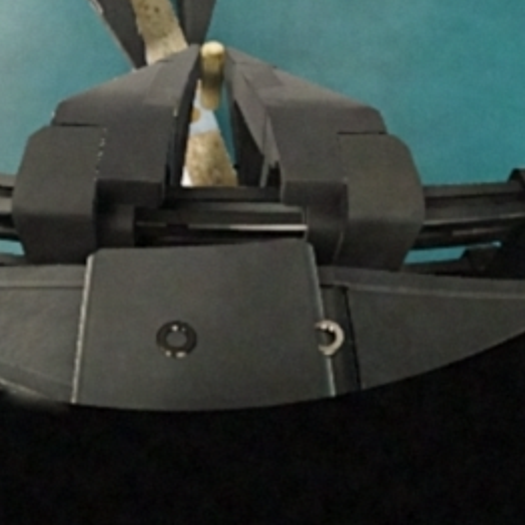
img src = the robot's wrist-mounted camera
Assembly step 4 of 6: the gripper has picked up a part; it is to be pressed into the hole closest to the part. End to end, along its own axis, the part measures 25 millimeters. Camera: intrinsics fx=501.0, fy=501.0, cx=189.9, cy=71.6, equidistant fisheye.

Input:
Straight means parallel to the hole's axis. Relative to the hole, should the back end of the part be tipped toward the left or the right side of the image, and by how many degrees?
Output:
Toward the right side, 4 degrees
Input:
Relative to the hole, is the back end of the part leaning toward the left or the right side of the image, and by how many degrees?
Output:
Toward the left side, 4 degrees
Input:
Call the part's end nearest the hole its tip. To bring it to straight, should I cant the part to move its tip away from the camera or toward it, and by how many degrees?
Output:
Tip away from the camera, 15°
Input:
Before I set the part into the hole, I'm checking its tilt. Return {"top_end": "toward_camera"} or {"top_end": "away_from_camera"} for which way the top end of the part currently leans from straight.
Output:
{"top_end": "away_from_camera"}
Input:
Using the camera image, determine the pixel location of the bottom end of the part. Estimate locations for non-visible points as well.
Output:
(209, 104)
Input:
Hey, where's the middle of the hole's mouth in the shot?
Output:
(190, 114)
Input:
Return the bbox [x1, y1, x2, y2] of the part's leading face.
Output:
[198, 97, 221, 112]
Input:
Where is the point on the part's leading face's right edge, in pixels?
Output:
(221, 105)
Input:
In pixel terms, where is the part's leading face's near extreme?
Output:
(208, 112)
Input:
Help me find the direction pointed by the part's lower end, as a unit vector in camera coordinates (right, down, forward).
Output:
[-0.02, 0.79, 0.61]
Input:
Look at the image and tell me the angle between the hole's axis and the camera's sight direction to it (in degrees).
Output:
32
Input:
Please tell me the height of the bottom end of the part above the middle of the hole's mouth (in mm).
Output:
8.3
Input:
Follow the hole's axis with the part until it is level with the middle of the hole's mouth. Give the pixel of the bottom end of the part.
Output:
(207, 117)
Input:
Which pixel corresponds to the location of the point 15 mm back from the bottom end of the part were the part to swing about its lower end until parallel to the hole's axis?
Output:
(214, 80)
